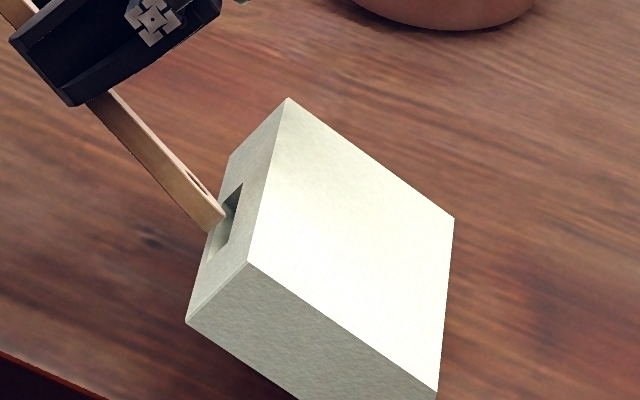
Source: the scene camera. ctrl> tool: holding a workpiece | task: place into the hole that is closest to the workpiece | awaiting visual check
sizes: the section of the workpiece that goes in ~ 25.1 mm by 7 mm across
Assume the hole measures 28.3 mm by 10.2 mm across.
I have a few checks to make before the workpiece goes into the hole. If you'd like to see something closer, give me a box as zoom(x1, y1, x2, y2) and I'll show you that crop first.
zoom(0, 50, 270, 320)
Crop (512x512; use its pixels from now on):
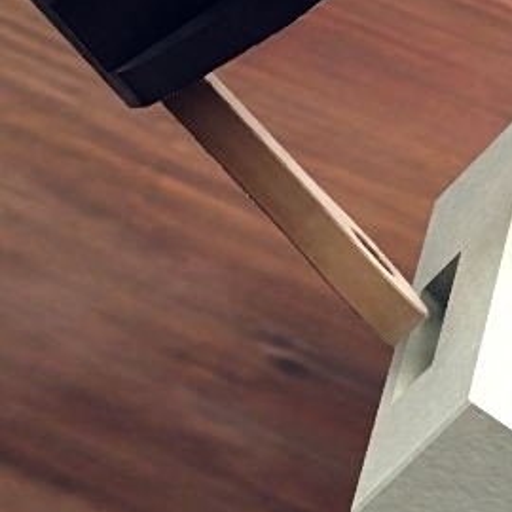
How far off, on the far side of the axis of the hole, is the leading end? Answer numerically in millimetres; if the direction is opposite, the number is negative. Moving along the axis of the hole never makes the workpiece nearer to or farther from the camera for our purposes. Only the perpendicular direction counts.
0.8
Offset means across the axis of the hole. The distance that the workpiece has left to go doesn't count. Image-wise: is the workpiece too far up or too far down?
Too far down
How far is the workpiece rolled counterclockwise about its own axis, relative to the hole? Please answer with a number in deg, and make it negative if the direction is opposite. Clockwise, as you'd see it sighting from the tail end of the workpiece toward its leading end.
27
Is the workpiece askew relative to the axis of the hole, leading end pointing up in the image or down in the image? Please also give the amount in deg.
Down, 12 deg
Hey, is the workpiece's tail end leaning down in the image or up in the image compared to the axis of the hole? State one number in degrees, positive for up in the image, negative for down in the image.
12
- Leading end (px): (411, 328)
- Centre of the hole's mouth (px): (426, 326)
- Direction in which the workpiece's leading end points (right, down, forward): [0.65, 0.71, 0.27]
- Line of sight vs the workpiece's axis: 76 deg
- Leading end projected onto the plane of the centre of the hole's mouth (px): (419, 333)
